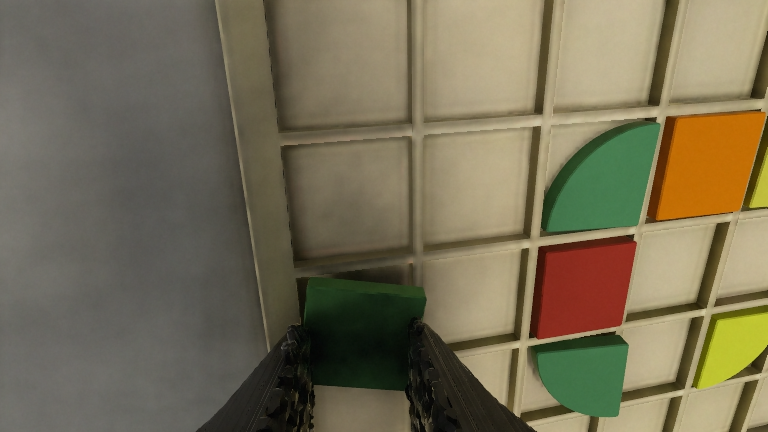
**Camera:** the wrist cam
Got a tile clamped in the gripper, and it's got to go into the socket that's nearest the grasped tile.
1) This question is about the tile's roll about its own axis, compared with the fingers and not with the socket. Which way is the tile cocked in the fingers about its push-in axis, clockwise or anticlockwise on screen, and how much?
clockwise, 8°

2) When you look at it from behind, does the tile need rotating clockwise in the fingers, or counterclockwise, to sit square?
counterclockwise

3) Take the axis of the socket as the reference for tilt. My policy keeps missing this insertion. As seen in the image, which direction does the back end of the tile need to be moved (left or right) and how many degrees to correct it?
Right, 8 degrees

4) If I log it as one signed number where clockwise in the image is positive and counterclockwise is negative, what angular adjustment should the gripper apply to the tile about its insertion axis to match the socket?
-10°

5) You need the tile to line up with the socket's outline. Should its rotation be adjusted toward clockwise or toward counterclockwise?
It should be adjusted toward counterclockwise.
